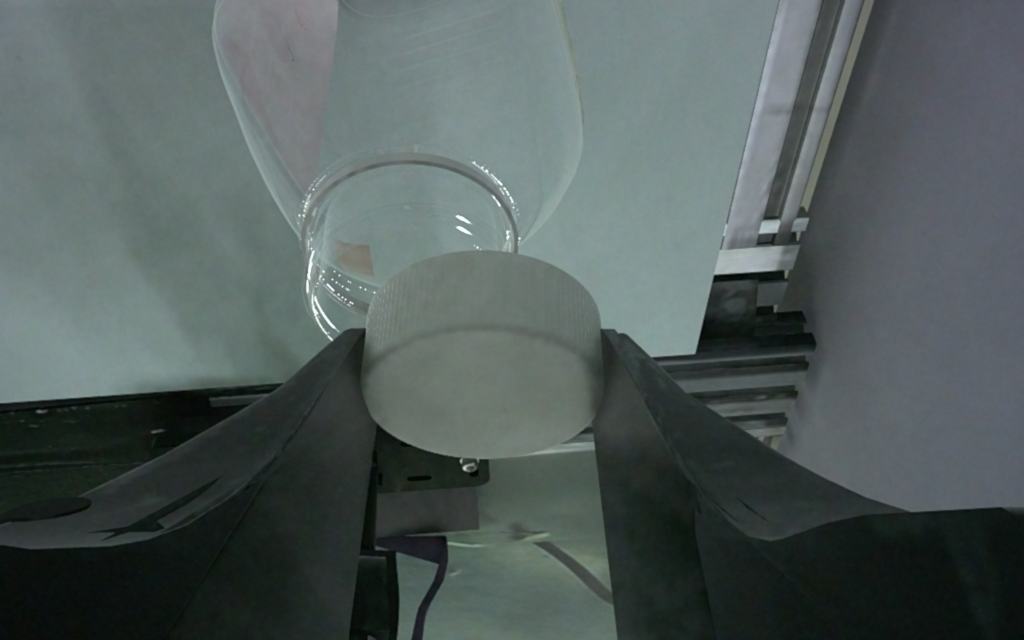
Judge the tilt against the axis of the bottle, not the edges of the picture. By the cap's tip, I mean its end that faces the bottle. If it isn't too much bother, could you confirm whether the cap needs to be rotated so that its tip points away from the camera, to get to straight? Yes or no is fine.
Yes
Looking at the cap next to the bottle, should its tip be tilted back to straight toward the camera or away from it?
Its tip should be tilted back away from the camera.
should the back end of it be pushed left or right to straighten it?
right
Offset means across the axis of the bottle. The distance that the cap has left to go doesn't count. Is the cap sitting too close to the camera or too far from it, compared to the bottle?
Too far
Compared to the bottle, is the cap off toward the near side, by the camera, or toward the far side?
Toward the far side, 2.3 mm.
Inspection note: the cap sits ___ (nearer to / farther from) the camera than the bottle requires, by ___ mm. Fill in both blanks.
Farther from, 2.3 mm
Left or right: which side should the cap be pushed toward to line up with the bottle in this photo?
left
